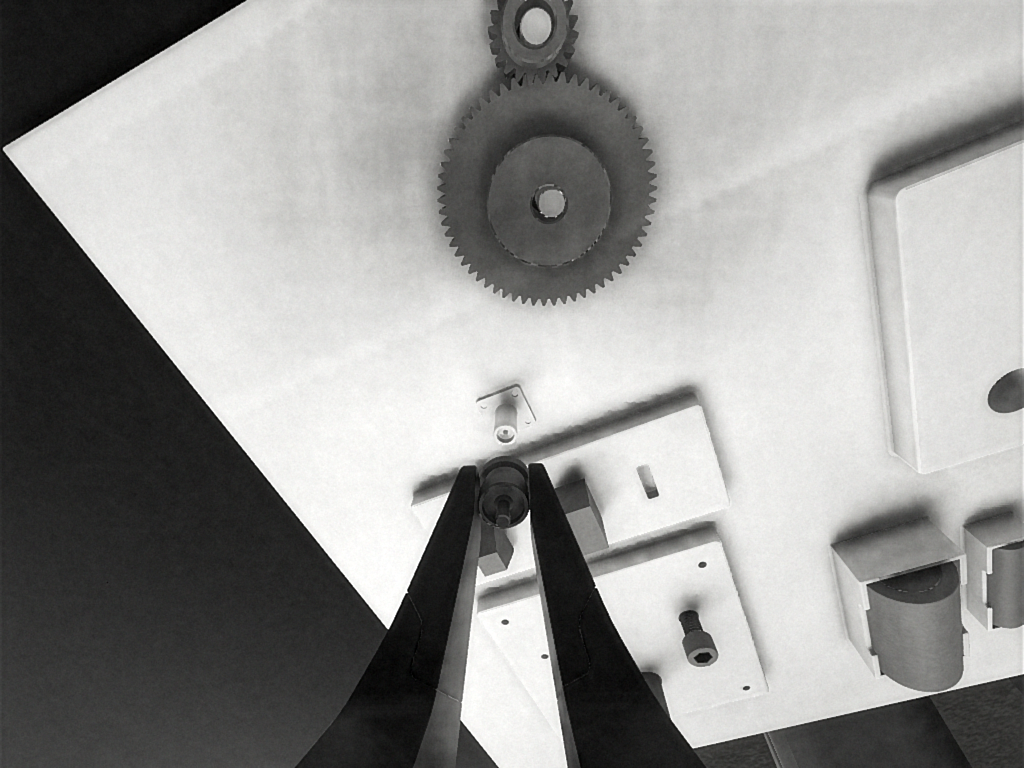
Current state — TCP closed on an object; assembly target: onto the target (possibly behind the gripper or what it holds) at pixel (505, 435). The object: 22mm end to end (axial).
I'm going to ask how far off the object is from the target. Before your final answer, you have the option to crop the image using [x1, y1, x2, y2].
[430, 390, 630, 590]
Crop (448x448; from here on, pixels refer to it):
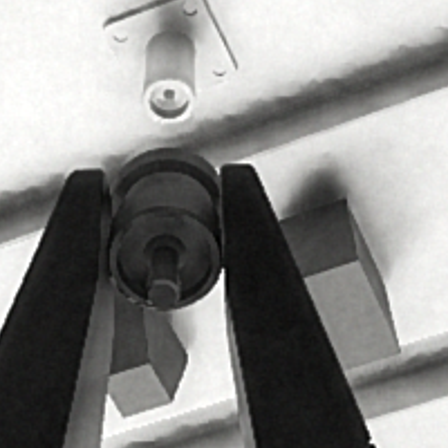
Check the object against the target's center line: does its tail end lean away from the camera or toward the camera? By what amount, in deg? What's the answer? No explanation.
Toward, 9 deg
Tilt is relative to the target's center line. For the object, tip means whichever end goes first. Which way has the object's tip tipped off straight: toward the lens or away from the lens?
Away from the lens, by 9°.
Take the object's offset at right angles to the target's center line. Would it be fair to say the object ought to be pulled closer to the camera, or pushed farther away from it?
pushed
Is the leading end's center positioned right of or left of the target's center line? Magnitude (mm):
Right, 0.4 mm
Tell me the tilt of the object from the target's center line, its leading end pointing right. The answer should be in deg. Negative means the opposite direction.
1
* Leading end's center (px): [169, 198]
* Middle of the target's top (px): [169, 101]
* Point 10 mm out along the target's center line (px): [167, 138]
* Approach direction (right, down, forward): [0.01, -0.44, 0.90]
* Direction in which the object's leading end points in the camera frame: [0.02, -0.29, 0.96]
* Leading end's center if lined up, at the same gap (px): [165, 223]
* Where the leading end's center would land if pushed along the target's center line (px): [172, 79]
